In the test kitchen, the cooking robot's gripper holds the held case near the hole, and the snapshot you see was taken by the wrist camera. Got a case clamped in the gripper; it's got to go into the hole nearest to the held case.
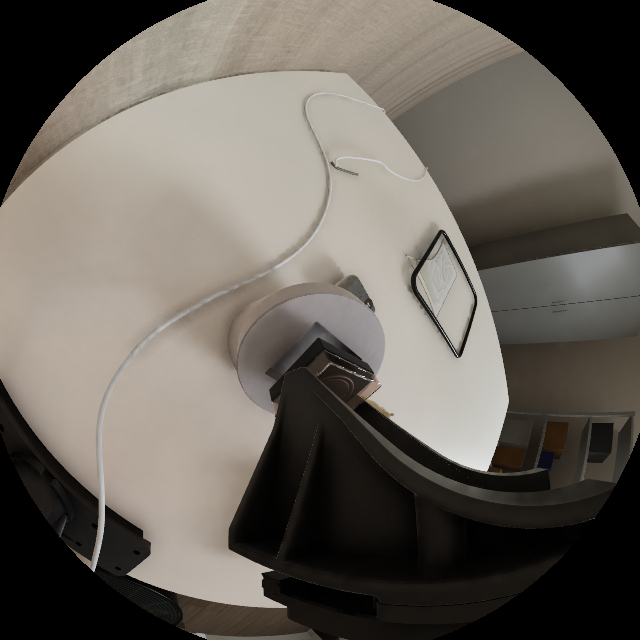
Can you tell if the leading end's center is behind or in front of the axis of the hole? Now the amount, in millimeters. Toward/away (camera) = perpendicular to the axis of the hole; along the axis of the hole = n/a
2 mm in front

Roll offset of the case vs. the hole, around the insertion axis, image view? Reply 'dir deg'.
ccw 6

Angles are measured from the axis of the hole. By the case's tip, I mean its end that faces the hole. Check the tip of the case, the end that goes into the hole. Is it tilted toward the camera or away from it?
Toward the camera

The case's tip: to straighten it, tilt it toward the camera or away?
Away, by 9°.

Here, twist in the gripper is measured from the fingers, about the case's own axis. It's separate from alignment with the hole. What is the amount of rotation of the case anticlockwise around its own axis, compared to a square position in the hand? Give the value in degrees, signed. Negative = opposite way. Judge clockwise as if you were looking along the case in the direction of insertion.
+6
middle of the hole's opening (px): [315, 367]
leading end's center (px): [320, 376]
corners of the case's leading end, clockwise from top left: [317, 336], [368, 363], [322, 405], [268, 389]
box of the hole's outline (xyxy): [264, 320, 363, 402]
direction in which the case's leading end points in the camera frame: [-0.30, -0.55, 0.78]
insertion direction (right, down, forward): [-0.26, -0.43, 0.87]
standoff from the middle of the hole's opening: 11 mm
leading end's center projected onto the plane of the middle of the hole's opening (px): [315, 364]
